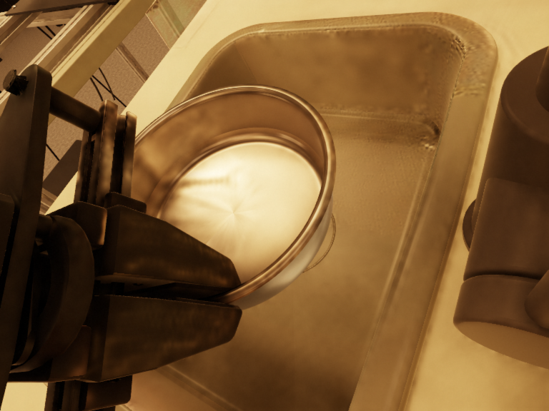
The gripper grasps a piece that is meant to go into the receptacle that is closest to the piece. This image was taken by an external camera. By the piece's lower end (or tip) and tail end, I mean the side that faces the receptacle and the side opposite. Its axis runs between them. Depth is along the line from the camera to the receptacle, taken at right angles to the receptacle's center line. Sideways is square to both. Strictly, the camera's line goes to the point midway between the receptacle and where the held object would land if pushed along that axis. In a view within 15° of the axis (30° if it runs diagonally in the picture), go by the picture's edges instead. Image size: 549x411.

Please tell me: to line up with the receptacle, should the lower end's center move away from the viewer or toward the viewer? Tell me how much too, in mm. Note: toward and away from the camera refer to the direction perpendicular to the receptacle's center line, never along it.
away, 19.1 mm
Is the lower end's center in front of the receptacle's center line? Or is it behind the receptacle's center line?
in front
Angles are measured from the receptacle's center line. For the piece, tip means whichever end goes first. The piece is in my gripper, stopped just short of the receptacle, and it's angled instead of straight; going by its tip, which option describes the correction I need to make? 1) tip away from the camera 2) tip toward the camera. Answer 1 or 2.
2
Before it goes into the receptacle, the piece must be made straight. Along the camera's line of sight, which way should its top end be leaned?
Away from the camera
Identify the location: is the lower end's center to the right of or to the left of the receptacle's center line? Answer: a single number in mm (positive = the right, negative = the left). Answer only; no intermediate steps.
-17.7
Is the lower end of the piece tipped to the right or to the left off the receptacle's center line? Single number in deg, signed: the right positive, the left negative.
-1
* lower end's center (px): (234, 214)
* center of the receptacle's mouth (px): (252, 175)
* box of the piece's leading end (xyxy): [150, 138, 330, 311]
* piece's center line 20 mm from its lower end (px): (213, 190)
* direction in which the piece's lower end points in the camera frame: [0.31, 0.49, 0.81]
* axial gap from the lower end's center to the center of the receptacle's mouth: 7.3 mm
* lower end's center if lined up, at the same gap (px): (246, 166)
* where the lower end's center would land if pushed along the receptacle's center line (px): (241, 221)
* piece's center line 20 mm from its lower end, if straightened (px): (212, 189)
